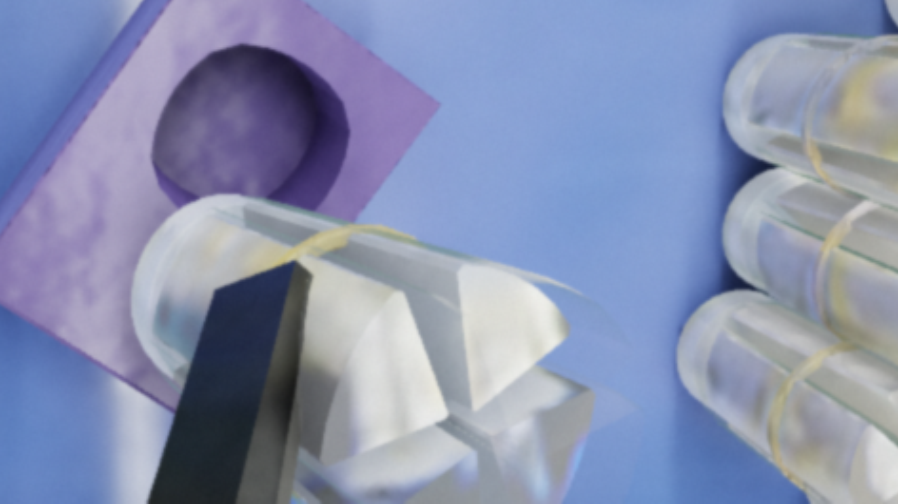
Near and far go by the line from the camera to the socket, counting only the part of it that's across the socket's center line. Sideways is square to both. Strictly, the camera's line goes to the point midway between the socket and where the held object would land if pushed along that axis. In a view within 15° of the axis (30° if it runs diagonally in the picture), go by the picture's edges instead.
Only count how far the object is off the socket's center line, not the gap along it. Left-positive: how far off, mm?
20.2 mm

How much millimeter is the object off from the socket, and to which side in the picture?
20.2 mm to the left

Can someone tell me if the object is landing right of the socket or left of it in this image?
It's landing left of it.

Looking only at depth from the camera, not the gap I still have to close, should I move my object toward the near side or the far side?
Toward the near side.

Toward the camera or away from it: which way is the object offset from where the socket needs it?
Away

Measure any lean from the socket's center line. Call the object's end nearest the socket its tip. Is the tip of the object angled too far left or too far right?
Too far left

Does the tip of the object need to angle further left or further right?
Further right
